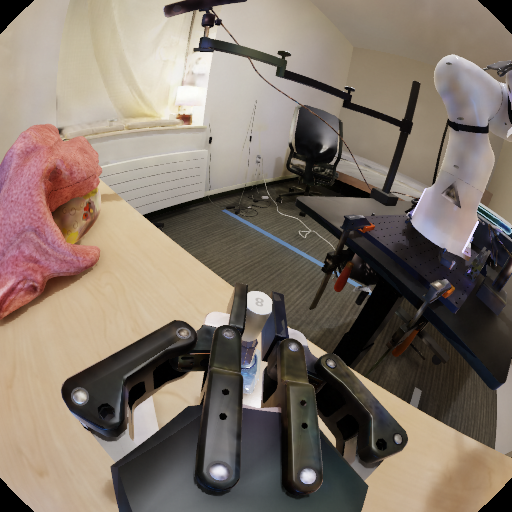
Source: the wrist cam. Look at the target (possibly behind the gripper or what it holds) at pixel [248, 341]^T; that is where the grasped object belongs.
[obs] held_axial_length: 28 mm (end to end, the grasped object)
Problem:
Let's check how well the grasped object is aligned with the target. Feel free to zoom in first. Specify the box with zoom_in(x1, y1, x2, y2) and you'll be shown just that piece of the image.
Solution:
zoom_in(180, 270, 280, 370)
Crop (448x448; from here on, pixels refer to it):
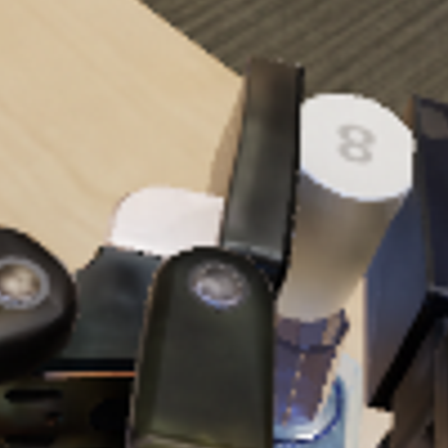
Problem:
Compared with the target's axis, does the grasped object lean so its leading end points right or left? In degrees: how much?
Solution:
9° left
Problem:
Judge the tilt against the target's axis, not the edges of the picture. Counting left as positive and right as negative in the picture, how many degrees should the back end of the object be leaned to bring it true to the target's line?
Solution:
9°
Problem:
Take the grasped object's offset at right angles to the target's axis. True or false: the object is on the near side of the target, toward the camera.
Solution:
True
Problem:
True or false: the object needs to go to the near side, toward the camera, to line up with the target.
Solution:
False
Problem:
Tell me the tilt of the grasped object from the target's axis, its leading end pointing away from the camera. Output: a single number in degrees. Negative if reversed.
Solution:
1
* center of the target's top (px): (305, 319)
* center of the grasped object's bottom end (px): (295, 266)
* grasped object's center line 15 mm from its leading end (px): (326, 204)
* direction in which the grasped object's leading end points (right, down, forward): [-0.30, 0.76, 0.58]
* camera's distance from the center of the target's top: 16.3 cm
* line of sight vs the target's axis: 35°
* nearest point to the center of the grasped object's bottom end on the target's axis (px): (320, 257)
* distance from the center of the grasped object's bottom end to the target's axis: 4 mm
